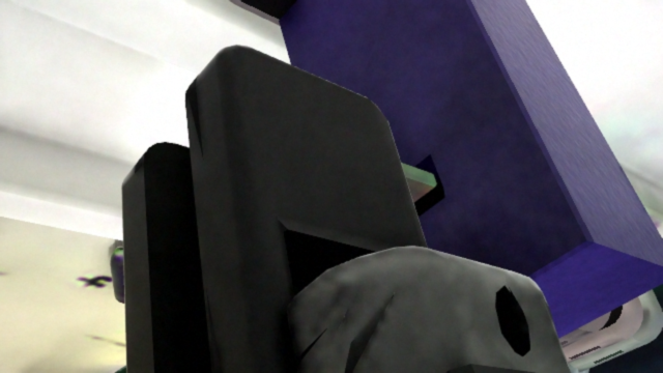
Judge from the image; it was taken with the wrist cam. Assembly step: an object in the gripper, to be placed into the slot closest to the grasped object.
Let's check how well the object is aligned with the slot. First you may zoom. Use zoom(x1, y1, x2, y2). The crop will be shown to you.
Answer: zoom(290, 83, 580, 373)
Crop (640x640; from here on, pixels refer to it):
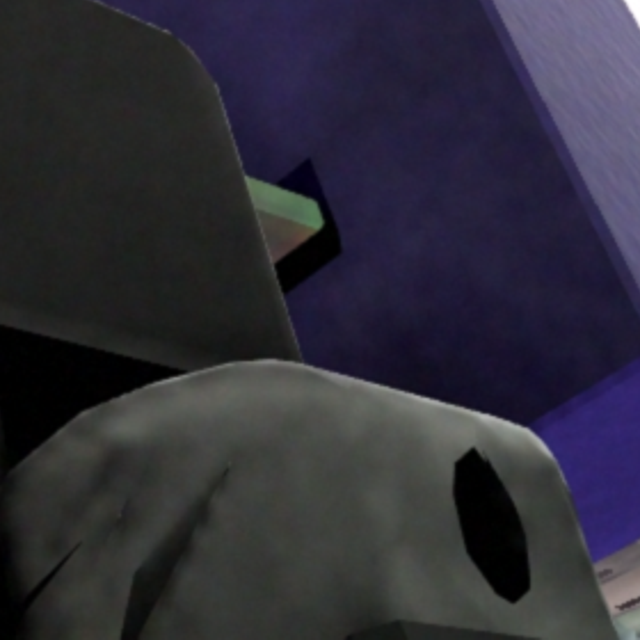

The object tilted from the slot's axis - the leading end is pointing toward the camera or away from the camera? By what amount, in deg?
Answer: Toward, 1°

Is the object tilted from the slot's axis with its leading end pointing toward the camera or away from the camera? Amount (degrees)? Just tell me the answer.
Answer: Toward, 1°

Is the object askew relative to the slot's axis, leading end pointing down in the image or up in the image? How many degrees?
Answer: 0°

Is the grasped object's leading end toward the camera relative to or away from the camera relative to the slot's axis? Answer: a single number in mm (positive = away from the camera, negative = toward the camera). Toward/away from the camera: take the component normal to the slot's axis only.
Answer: -6.1

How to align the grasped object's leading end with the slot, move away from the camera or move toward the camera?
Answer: Away
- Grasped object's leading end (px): (260, 260)
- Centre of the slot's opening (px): (242, 267)
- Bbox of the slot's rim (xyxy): [150, 156, 346, 374]
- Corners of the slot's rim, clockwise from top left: (150, 283), (309, 156), (346, 249), (177, 374)
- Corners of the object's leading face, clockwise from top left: (199, 289), (315, 200), (326, 229), (207, 316)
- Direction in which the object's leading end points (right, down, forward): [0.74, 0.22, 0.63]
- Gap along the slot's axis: 5.0 mm
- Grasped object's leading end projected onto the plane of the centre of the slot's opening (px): (314, 277)
